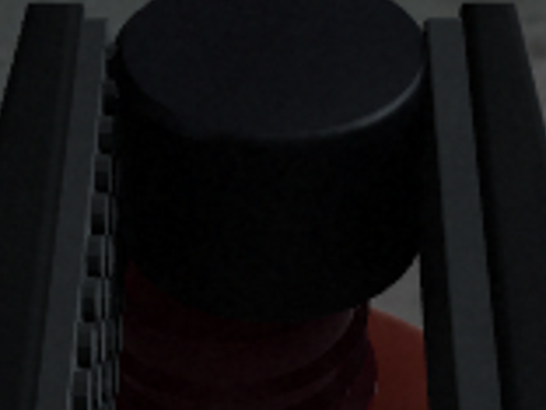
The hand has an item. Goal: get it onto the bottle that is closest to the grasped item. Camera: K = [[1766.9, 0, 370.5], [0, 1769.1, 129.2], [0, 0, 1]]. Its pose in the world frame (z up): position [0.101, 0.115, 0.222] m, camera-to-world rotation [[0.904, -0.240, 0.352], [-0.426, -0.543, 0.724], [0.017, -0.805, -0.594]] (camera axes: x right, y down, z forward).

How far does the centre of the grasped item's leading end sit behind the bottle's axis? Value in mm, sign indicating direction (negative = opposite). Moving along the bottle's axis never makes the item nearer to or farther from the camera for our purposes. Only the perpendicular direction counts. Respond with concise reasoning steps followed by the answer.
Lower end at (274, 224), bottle at (229, 260)
Gap along the axis ≈ 2.4 mm
Pushed straight on, it lands at (274, 245)
Its miss has a component of 13.4 px away from the viewer
Scale that way ≈ 7.48 px/mm
Offset = 13.4 / 7.48 = 1.8 mm
=> 1.8
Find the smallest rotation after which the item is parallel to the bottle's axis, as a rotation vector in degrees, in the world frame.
[0, -1, 0]
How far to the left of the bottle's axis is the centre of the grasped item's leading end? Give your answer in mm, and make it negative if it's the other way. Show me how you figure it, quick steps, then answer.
Lower end at (274, 224), bottle at (229, 260)
Gap along the axis ≈ 2.4 mm
Pushed straight on, it lands at (274, 245)
Its miss has a component of 45.8 px to the right
Scale that way ≈ 11.54 px/mm
Offset = 45.8 / 11.54 = 4.0 mm
=> -4.0
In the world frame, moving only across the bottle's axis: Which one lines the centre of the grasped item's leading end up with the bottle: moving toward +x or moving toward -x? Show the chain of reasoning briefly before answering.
Move to the right ≈ -4.0 mm, along [0.93, -0.36, 0.00]
Move away from the viewer ≈ -1.8 mm, along [0.36, 0.93, 0.00]
x: -4.0 × 0.93 + -1.8 × 0.36 = -4.4 mm
=> -x
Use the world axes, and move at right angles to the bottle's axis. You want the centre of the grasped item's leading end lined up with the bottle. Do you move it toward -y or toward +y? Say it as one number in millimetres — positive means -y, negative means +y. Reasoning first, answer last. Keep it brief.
Move to the right ≈ -4.0 mm, along [0.93, -0.36, 0.00]
Move away from the viewer ≈ -1.8 mm, along [0.36, 0.93, 0.00]
y: -4.0 × -0.36 + -1.8 × 0.93 = -0.2 mm
=> 0.2
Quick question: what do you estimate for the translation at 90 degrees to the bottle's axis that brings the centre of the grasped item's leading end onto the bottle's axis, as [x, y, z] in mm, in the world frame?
[-4.3, -0.3, 0.0]
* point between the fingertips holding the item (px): (274, 114)
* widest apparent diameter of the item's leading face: 301 px
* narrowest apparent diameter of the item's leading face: 190 px
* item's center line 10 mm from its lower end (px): (274, 130)
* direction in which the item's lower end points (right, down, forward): [-0.03, 0.81, 0.59]
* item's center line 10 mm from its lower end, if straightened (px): (272, 130)
